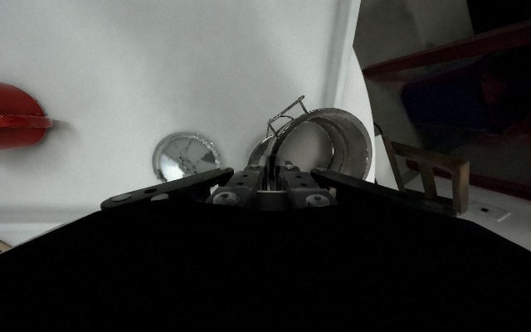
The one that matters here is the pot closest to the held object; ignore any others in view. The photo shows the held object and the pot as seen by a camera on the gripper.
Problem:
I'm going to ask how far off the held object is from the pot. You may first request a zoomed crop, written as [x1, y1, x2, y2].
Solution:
[220, 60, 420, 260]
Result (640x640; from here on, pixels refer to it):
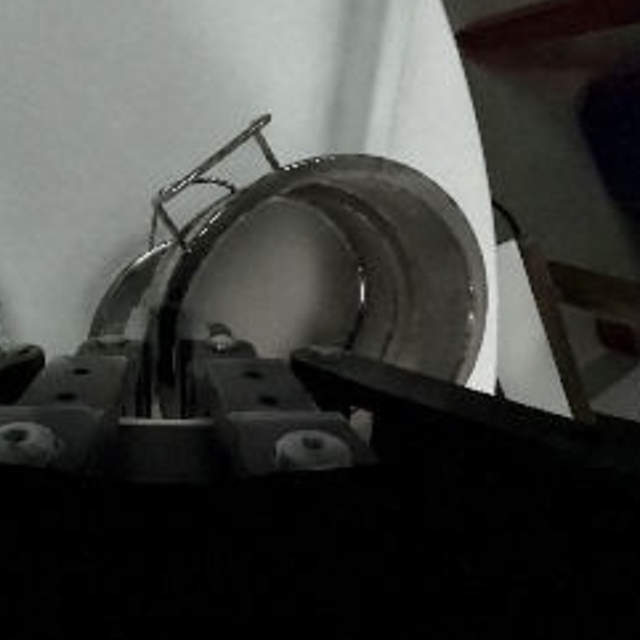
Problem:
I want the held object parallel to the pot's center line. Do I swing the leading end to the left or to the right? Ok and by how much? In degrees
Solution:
right, 5°
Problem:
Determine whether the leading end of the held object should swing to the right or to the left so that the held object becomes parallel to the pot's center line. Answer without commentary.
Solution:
right
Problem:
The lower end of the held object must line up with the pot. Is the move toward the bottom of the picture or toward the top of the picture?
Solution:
down
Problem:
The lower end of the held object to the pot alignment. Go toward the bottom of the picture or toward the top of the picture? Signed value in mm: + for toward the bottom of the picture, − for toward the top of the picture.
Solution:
22
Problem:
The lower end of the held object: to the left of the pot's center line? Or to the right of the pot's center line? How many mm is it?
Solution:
right, 13 mm
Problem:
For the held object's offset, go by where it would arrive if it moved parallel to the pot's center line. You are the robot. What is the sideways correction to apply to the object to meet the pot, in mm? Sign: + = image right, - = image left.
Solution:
-13 mm
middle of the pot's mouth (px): (213, 360)
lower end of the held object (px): (259, 308)
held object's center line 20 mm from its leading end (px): (284, 323)
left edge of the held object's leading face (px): (148, 313)
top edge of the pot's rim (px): (217, 239)
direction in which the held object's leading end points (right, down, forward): [-0.20, -0.30, 0.93]
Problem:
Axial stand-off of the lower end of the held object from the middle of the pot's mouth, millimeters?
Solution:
Can't tell exactly at this size: roughly 0 to 12 mm. A closer look would settle it.
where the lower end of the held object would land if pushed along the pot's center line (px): (250, 303)
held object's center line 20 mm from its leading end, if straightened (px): (279, 320)
